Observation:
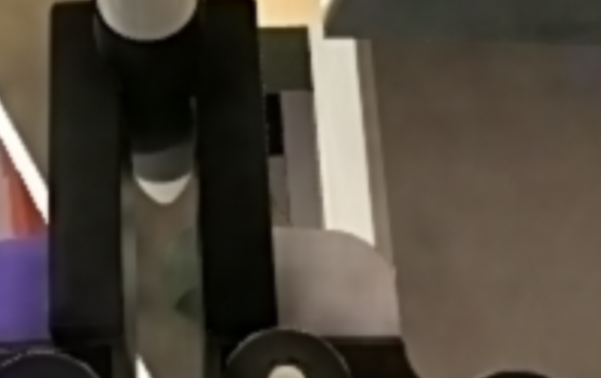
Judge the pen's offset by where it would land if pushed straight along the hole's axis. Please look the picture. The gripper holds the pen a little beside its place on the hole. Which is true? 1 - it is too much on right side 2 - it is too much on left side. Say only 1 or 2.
2
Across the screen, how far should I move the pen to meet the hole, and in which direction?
6.3 mm to the right
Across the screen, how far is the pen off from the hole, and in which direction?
6.3 mm to the left
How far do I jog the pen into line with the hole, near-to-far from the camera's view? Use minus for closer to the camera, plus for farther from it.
-4.5 mm
